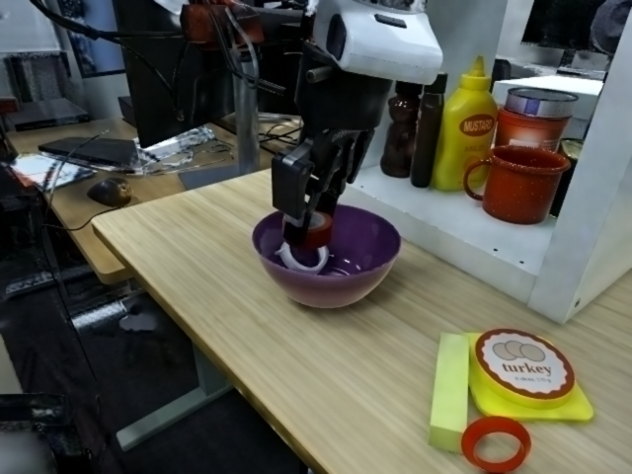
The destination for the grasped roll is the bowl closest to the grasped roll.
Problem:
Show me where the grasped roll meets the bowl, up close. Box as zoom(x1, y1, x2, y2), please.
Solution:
zoom(160, 114, 520, 474)
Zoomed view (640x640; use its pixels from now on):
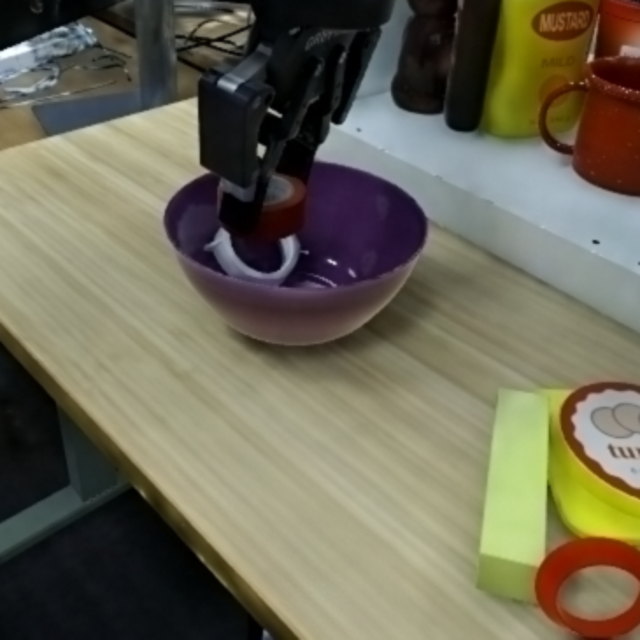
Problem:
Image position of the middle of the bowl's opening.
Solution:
[295, 214]
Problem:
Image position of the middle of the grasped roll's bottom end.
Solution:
[262, 218]
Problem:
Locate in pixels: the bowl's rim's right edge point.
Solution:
[424, 218]
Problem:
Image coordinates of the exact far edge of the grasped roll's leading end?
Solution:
[264, 197]
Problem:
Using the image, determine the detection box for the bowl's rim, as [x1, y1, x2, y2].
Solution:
[167, 159, 425, 287]
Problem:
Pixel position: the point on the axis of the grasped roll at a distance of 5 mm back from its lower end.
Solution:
[262, 211]
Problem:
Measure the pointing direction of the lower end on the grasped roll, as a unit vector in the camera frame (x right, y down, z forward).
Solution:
[-0.01, 0.87, 0.50]
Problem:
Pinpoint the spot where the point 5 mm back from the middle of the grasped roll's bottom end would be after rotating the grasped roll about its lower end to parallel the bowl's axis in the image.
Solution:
[262, 211]
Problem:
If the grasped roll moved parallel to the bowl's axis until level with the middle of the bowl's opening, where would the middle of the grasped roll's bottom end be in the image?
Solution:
[262, 221]
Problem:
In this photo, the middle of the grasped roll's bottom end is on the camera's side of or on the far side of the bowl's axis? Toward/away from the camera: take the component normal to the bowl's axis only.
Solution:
Camera's side
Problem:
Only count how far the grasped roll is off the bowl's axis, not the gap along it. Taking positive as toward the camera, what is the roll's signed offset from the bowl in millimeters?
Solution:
+9.8 mm
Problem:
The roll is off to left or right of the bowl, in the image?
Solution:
Left
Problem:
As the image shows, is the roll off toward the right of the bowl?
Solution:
No
